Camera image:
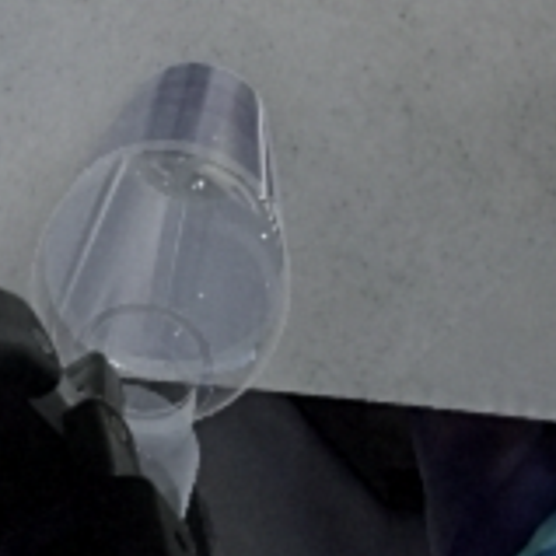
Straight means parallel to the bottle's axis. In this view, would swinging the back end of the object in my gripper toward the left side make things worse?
Yes
